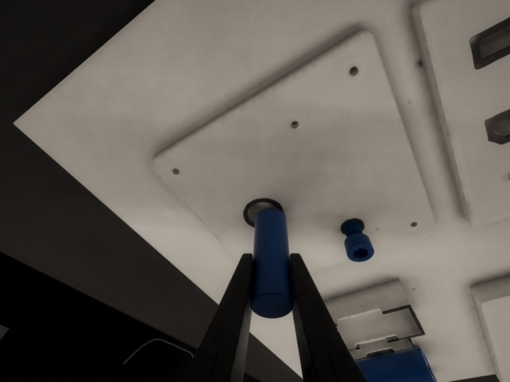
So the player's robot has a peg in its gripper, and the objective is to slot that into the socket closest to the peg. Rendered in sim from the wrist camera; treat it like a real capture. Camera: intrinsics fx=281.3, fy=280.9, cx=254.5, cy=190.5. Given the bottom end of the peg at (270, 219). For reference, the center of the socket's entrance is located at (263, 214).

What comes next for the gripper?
Move the peg 3.9 mm left and 1.7 mm farther from the camera. Then slide it straight in.

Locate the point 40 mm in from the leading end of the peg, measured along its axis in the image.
(271, 284)

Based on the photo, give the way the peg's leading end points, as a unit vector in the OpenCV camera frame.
[0.04, -0.56, 0.82]

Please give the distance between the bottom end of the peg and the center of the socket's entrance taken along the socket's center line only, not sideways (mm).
5.7 mm

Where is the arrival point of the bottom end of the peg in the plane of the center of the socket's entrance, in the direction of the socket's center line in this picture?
(270, 212)
